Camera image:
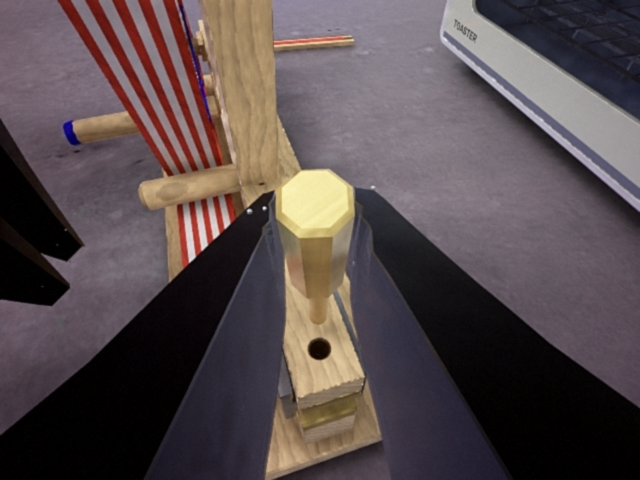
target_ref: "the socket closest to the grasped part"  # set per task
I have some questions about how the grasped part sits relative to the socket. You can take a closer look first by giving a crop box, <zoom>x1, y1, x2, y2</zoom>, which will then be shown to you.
<zoom>240, 260, 370, 390</zoom>
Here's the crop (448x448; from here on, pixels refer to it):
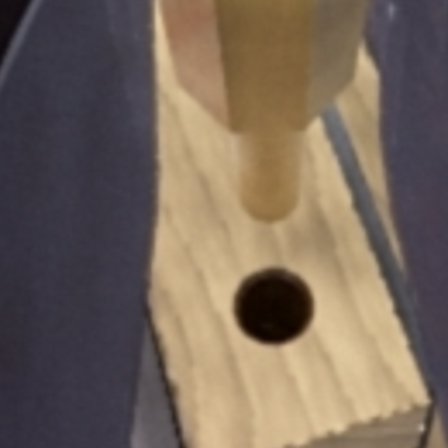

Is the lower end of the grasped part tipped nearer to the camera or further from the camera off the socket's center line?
further

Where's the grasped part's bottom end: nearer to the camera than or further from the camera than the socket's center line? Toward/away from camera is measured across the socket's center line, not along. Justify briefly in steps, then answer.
Lower end at [268, 194], socket at [273, 305]
Gap along the axis ≈ 5.9 mm
Pushed straight in, it lands at [269, 223]
Its miss has a component of 82.2 px further from the camera
Scale that way ≈ 9.58 px/mm
Offset = 82.2 / 9.58 = 8.6 mm
So: further
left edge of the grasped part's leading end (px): [237, 195]
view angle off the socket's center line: 24 deg
